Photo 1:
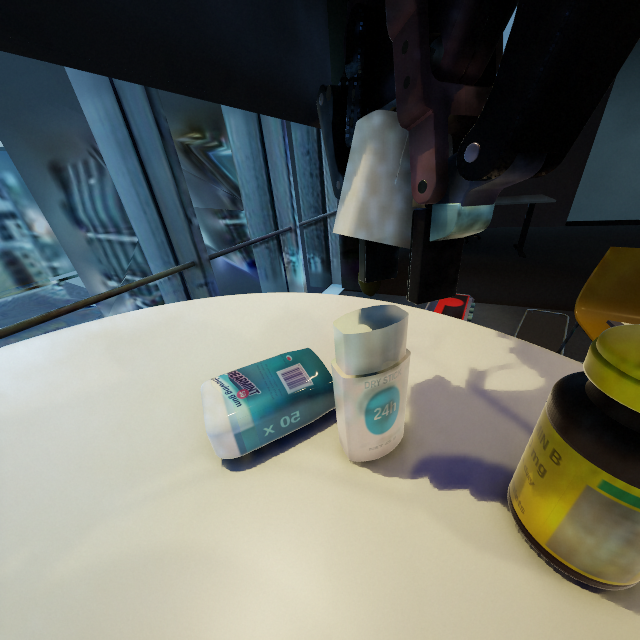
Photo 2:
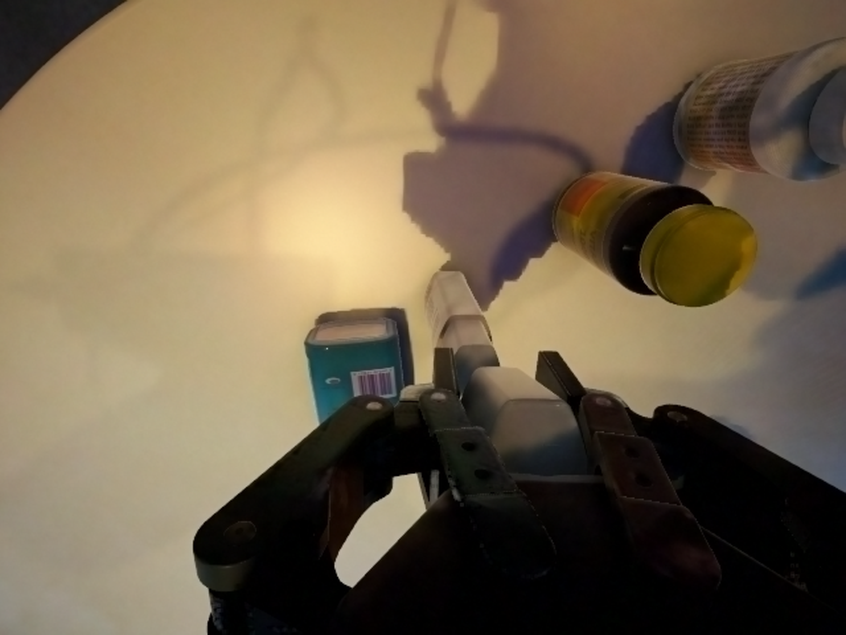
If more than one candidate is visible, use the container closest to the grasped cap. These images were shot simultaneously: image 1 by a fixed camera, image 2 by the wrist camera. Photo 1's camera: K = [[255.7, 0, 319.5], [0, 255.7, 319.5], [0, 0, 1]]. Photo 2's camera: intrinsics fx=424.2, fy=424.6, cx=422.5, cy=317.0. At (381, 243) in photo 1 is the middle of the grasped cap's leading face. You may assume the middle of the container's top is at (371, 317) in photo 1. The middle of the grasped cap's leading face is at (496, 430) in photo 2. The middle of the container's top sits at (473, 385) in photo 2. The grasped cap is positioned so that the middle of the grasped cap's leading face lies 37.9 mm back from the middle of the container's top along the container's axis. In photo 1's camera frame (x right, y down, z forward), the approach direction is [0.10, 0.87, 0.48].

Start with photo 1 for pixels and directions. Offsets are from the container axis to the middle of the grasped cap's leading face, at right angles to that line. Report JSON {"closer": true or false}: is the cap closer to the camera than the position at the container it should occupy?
{"closer": false}

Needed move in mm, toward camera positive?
2.2 mm

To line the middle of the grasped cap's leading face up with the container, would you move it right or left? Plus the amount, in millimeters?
Left, 5.1 mm

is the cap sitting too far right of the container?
yes

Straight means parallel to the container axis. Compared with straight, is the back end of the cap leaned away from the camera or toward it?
Away from the camera

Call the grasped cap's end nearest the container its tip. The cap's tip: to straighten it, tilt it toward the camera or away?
Away, by 12°.

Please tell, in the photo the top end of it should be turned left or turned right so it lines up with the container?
left

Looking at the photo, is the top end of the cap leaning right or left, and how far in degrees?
Right, 15°
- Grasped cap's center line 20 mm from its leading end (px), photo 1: (394, 196)
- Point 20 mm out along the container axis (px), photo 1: (370, 281)
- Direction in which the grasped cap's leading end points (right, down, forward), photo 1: [-0.20, 0.92, 0.33]
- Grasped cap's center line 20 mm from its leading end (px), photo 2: (510, 452)
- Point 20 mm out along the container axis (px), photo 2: (482, 412)
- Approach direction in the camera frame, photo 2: [-0.06, -0.40, 0.91]
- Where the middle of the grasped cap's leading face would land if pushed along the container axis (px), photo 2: (476, 374)
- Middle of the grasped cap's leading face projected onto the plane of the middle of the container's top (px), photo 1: (380, 315)

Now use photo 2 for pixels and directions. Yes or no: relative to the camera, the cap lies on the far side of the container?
No
